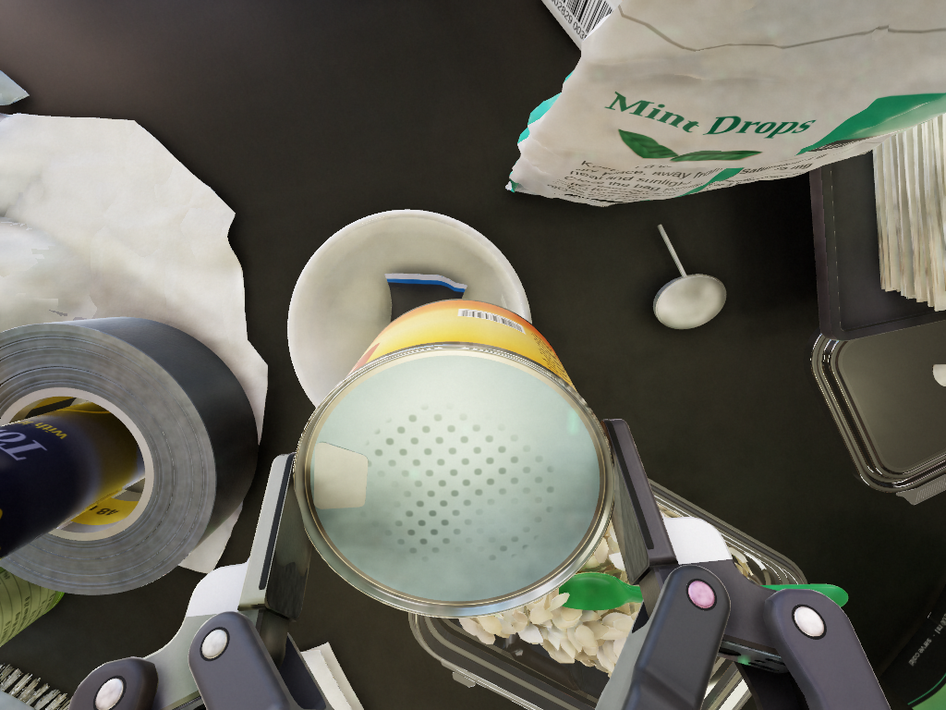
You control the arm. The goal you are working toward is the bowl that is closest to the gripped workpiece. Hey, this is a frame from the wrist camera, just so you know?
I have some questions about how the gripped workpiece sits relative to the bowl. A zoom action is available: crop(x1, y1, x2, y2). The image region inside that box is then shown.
crop(240, 30, 790, 580)
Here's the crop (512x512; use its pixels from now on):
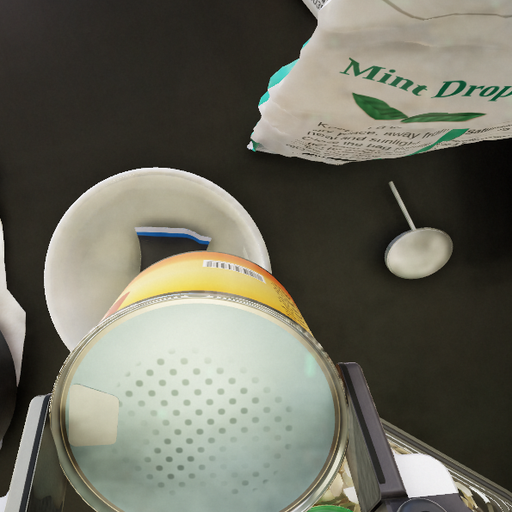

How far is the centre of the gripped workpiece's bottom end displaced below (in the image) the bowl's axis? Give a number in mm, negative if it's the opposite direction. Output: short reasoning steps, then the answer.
Leading end at (205, 347), bowl at (157, 286)
Gap along the axis ≈ 35.2 mm
Pushed straight in, it lands at (208, 329)
Its miss has a component of 43.0 px down in the image
Scale that way ≈ 1.93 px/mm
Offset = 43.0 / 1.93 = 22.3 mm
Final answer: 22.3

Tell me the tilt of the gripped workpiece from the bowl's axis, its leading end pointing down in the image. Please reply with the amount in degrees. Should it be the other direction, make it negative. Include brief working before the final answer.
Leading end at (205, 347)
50 mm back along its center line: (201, 416)
If it were straight, that would be at (200, 391)
The difference has a component of 26.7 px down in the image
At about 3.1 px/mm, that's 26.7 / 3.1 = 8.6 mm
Its tail end leans asin(8.6 / 50) = 10° that way, so its leading end points up in the image
Final answer: -10

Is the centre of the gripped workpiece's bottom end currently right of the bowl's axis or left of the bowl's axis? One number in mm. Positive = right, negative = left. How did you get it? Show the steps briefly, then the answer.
Leading end at (205, 347), bowl at (157, 286)
Gap along the axis ≈ 35.2 mm
Pushed straight in, it lands at (208, 329)
Its miss has a component of 49.8 px right
Scale that way ≈ 1.96 px/mm
Offset = 49.8 / 1.96 = 25.4 mm
Final answer: 25.4

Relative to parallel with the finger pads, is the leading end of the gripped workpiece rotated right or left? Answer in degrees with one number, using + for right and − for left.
2

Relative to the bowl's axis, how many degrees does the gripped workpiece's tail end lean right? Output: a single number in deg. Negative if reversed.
0
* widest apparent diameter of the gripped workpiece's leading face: 197 px
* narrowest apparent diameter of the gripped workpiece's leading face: 179 px
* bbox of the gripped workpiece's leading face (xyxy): [107, 250, 304, 430]
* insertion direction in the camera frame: [0.01, -0.15, 0.99]
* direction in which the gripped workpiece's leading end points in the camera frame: [0.00, -0.32, 0.95]
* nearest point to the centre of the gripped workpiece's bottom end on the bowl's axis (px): (145, 295)
